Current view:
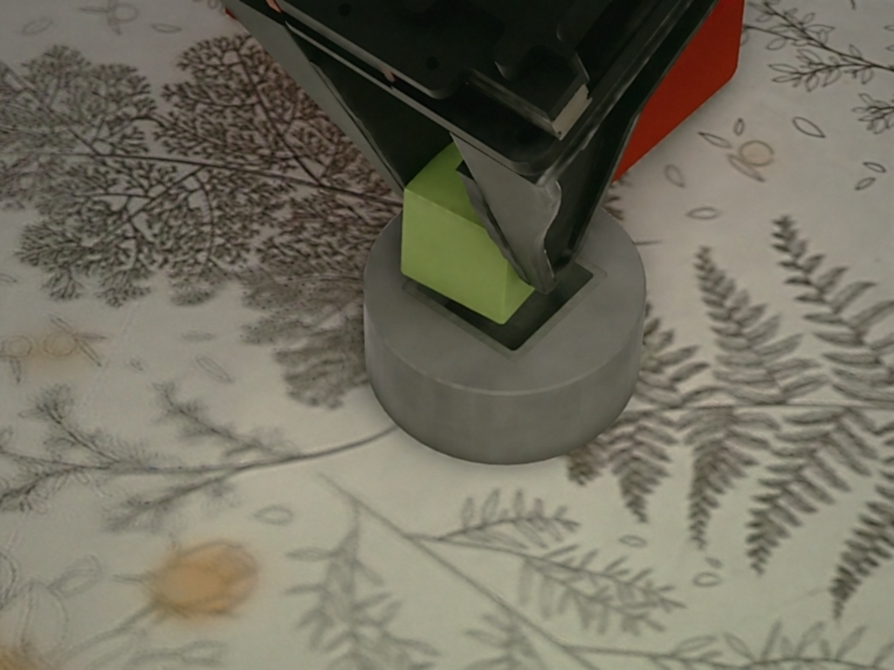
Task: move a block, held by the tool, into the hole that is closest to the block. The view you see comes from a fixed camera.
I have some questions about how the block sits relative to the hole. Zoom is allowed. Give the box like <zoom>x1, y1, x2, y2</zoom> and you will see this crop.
<zoom>300, 140, 650, 490</zoom>
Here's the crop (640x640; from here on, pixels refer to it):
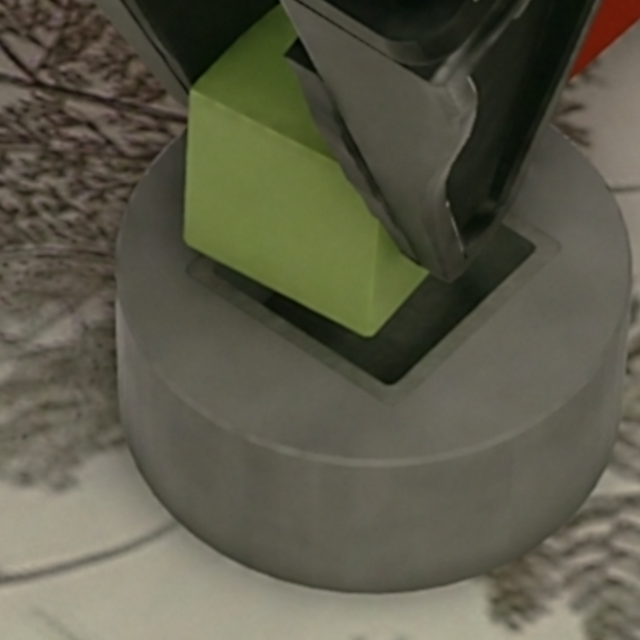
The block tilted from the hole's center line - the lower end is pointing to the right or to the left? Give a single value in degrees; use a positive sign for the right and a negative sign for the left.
-2
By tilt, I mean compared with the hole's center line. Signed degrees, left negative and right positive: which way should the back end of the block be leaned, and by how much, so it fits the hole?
-2°
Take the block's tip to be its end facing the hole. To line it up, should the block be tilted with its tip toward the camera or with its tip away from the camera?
Tilt it 3° with its tip away from the camera.
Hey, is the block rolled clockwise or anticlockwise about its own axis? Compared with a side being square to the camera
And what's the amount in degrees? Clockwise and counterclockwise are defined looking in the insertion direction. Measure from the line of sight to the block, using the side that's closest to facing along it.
30° clockwise
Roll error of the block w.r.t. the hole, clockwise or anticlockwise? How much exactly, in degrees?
6° anticlockwise
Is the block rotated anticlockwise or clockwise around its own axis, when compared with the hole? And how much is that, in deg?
6° anticlockwise
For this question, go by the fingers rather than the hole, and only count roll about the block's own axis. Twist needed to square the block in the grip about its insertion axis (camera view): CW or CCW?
CW
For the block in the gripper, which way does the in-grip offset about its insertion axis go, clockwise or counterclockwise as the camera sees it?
counterclockwise
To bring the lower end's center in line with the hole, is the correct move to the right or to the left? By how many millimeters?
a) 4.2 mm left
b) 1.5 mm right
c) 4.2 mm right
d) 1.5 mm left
c
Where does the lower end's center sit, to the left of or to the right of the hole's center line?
left
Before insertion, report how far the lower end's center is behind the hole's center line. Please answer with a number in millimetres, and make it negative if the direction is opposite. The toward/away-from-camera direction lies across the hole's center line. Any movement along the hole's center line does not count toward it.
3.2
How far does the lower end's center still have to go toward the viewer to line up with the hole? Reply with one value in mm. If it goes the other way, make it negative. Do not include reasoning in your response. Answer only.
3.2
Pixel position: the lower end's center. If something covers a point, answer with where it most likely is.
[336, 226]
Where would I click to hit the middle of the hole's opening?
[373, 258]
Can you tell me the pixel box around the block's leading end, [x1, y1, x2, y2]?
[180, 113, 491, 343]
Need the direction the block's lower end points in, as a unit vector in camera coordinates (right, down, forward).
[-0.04, 0.66, 0.75]
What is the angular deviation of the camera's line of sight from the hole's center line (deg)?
40
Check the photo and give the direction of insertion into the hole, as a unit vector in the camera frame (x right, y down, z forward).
[0.00, 0.62, 0.78]
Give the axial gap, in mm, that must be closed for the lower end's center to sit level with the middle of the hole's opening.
1.6 mm
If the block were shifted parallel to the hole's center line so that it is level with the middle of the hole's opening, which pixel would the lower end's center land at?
[336, 235]
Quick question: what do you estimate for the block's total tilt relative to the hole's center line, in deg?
4
